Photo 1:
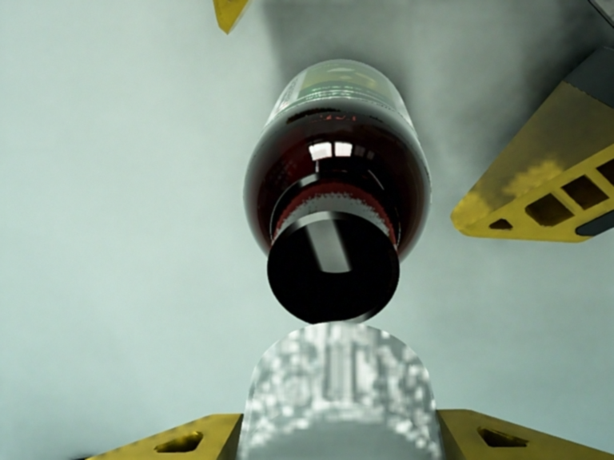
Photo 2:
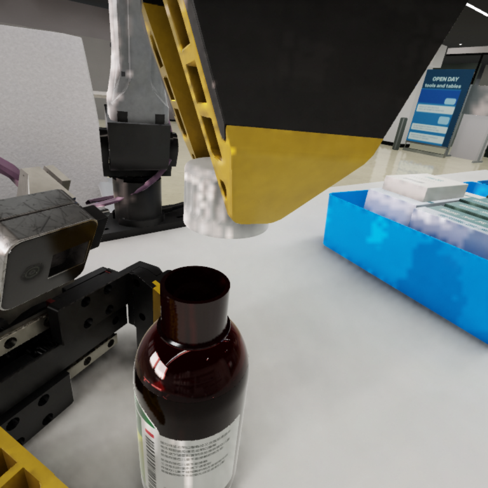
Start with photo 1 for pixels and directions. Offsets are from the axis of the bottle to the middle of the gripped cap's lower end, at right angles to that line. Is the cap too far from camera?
Yes
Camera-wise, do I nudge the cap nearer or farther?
nearer
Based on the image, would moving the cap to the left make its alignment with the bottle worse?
No
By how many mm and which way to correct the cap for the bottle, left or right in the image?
2.0 mm left
